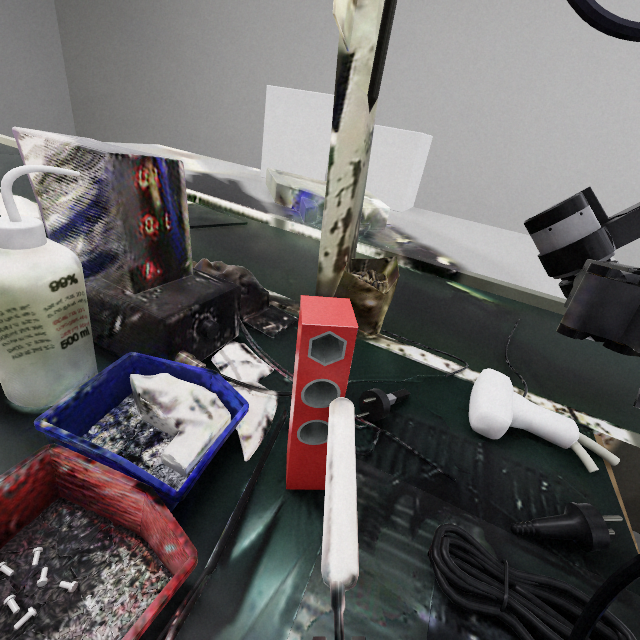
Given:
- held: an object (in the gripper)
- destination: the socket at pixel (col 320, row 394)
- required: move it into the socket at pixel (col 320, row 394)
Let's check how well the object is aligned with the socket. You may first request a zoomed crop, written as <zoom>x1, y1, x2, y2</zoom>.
<zoom>240, 370, 390, 520</zoom>
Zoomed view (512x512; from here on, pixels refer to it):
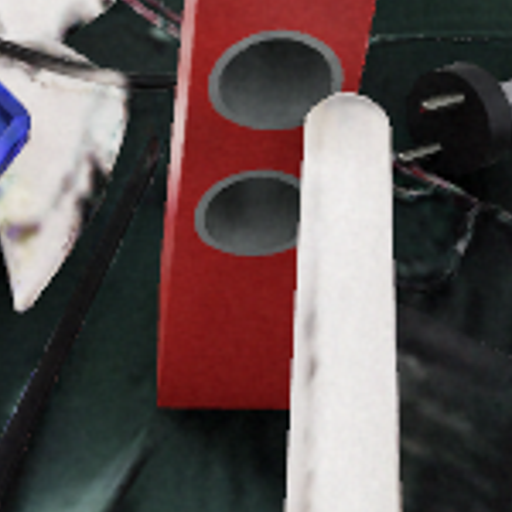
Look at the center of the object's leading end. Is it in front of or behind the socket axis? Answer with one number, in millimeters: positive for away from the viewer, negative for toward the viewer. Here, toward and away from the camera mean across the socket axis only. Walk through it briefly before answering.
Leading end at (346,116), socket at (275,83)
Gap along the axis ≈ 0.6 mm
Pushed straight in, it lands at (346,114)
Its miss has a component of 40.2 px away from the viewer
Scale that way ≈ 3.74 px/mm
Offset = 40.2 / 3.74 = 10.7 mm
So: 10.7
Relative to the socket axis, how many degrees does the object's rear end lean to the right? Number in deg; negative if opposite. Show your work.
Leading end at (346,116)
50 mm back along its center line: (346,335)
If it were straight, that would be at (382,330)
The difference has a component of 36.4 px to the left
At about 6.05 px/mm, that's 36.4 / 6.05 = 6.0 mm
Its rear end leans asin(6.0 / 50) = 7° that way, so its leading end points to the right
So: -7
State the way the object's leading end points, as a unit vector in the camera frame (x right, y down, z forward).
[0.05, -0.52, 0.85]
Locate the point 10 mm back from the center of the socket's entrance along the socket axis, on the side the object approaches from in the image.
(278,119)
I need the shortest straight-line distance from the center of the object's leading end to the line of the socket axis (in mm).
17.1 mm
